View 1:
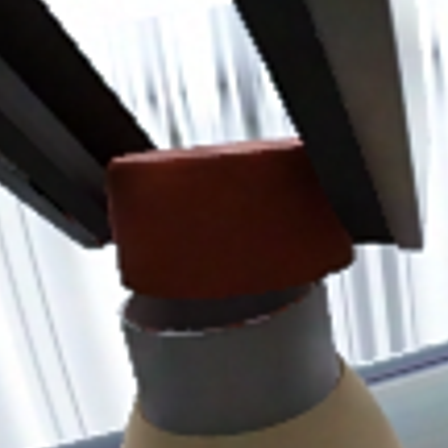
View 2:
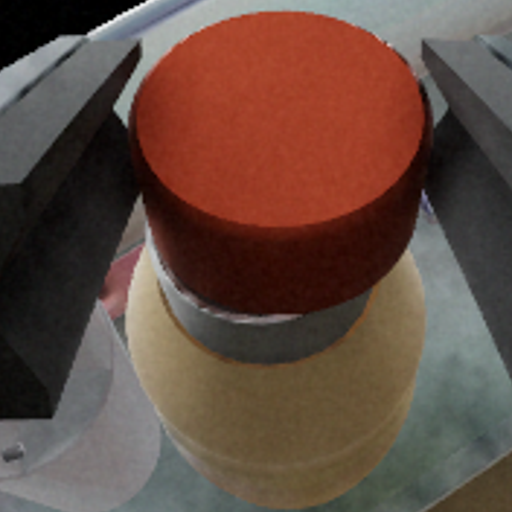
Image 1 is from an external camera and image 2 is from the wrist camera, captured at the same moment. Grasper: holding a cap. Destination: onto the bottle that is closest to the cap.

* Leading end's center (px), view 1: [236, 266]
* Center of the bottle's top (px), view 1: [219, 289]
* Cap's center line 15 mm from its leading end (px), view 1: [227, 177]
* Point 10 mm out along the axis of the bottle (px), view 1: [209, 233]
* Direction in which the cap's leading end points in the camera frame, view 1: [0.07, 0.97, 0.24]
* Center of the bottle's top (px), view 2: [262, 216]
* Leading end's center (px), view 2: [282, 195]
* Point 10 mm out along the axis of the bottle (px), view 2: [259, 185]
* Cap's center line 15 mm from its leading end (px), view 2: [280, 131]
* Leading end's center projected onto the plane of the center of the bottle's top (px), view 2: [283, 205]
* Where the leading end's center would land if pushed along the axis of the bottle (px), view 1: [240, 284]
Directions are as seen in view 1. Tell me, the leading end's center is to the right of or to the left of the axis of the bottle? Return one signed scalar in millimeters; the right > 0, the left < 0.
3.5
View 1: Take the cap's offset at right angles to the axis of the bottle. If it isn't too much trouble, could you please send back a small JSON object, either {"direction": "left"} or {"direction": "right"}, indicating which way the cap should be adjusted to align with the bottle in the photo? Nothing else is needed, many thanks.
{"direction": "left"}
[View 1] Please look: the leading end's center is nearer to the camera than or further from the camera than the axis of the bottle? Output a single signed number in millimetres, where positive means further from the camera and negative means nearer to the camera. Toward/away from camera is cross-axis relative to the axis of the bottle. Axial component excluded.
0.3
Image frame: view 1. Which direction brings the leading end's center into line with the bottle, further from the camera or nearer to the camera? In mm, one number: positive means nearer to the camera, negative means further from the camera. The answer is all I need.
0.3
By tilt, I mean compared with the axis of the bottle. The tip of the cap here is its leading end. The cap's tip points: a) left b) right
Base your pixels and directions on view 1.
a
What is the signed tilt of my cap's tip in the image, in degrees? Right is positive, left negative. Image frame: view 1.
-4.2°
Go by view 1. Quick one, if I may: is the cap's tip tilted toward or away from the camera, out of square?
Toward
